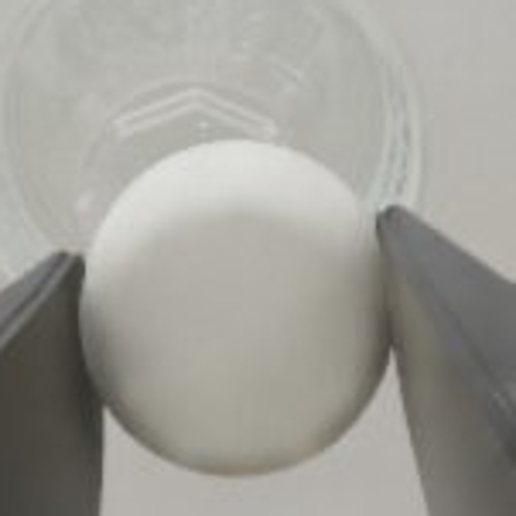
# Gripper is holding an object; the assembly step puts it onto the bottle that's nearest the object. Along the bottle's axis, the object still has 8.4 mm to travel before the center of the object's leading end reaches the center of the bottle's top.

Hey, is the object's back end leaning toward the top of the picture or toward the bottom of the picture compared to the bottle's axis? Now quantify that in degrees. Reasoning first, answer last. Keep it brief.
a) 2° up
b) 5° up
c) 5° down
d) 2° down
Leading end at (238, 289)
10 mm back along its center line: (236, 324)
If it were straight, that would be at (240, 314)
The difference has a component of 9.7 px toward the bottom of the picture
At about 11.36 px/mm, that's 9.7 / 11.36 = 0.9 mm
Its back end leans asin(0.9 / 10) = 5° that way, so its leading end points toward the top of the picture
=> c

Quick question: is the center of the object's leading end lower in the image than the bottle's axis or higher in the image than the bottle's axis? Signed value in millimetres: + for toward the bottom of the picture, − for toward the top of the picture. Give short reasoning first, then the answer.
Leading end at (238, 289), bottle at (193, 212)
Gap along the axis ≈ 8.4 mm
Pushed straight on, it lands at (236, 270)
Its miss has a component of 58.7 px toward the bottom of the picture
Scale that way ≈ 9.98 px/mm
Offset = 58.7 / 9.98 = 5.9 mm
=> 5.9

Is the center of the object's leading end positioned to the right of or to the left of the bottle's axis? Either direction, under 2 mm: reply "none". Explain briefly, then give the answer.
Leading end at (238, 289), bottle at (193, 212)
Gap along the axis ≈ 8.4 mm
Pushed straight on, it lands at (236, 270)
Its miss has a component of 42.6 px to the right
Scale that way ≈ 10.02 px/mm
Offset = 42.6 / 10.02 = 4.3 mm
=> right

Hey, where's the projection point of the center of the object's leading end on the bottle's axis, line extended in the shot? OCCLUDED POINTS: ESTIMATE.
(193, 227)

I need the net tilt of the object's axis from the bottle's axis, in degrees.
5°
